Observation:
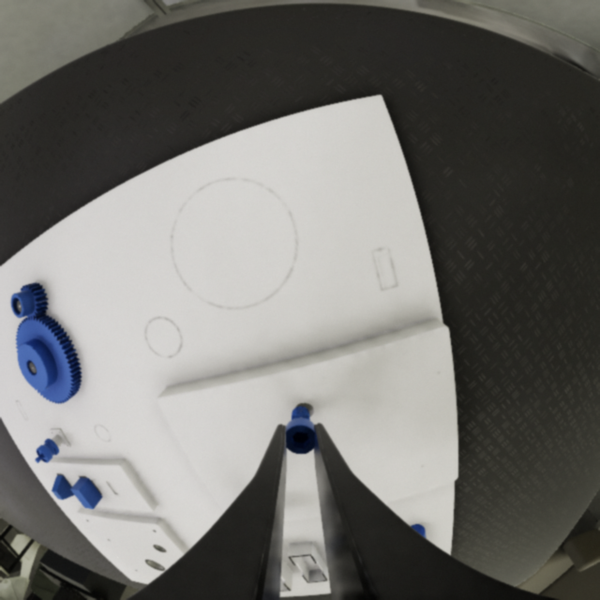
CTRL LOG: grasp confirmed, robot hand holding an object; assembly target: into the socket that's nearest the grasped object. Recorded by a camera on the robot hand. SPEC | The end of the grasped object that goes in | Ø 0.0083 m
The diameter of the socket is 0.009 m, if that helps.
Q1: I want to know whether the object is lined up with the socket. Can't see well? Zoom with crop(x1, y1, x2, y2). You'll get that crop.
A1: crop(270, 370, 370, 470)
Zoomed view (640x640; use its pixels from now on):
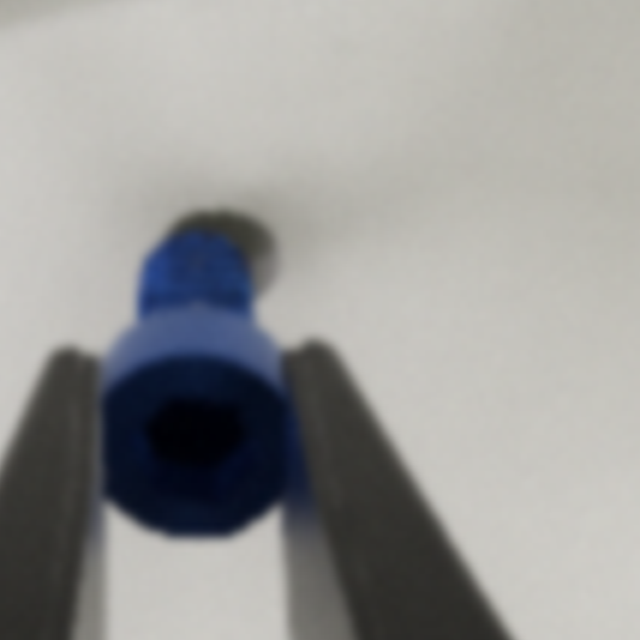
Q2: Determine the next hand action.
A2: Swing the object's rear end 12° to the far side, pivoting on its leading end. Shift the object 1.6 mm right and 0.7 mm to the far side. Then slide it straight in.
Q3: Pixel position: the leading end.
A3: [195, 280]
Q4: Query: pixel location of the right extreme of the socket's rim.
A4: [279, 264]
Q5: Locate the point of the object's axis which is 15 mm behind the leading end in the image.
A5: [192, 363]
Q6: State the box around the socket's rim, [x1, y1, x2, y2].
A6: [158, 210, 279, 309]
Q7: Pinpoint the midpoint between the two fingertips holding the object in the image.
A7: [181, 378]
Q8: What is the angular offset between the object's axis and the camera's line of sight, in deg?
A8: 22
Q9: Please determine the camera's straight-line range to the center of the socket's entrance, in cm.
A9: 14.8 cm
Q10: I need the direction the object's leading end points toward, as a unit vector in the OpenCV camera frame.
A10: [0.01, 0.00, 1.00]
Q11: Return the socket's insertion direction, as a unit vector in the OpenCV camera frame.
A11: [0.04, -0.21, 0.98]
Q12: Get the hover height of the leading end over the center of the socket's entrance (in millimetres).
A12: 3.9
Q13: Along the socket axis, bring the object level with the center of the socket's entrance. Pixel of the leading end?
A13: [197, 251]
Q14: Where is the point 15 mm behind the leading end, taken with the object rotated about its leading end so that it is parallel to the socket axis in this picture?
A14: [186, 403]
